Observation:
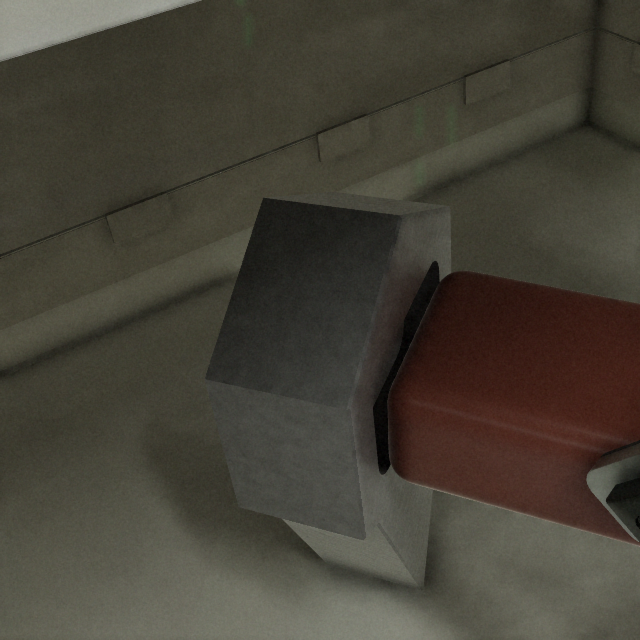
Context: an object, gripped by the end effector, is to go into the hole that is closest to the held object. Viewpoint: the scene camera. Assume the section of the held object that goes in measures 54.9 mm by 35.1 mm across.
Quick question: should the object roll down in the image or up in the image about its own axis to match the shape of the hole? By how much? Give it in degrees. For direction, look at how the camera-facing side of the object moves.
up, 1°
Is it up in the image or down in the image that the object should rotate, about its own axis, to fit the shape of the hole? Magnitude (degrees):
up, 1°
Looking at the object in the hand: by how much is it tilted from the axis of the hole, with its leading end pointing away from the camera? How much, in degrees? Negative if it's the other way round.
-2
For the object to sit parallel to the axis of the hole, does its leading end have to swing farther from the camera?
yes
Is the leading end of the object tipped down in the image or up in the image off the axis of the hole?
up
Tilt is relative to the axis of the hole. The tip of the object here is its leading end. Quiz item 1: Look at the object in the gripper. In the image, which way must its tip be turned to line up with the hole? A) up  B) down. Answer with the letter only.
B
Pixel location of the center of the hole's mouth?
(410, 364)
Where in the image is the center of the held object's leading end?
(413, 367)
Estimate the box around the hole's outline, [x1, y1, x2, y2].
[370, 248, 441, 487]
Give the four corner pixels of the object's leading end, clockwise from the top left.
(439, 270), (437, 345), (384, 469), (382, 394)
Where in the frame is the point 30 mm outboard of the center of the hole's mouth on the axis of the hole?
(524, 386)
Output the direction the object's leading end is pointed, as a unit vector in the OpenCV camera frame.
[-0.93, -0.20, 0.32]
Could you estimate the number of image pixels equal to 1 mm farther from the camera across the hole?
0.9
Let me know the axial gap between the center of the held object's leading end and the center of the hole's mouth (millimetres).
1 mm
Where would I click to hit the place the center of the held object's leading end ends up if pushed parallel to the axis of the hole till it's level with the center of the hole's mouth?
(410, 366)
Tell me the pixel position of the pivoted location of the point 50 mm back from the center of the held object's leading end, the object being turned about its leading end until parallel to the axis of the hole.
(609, 405)
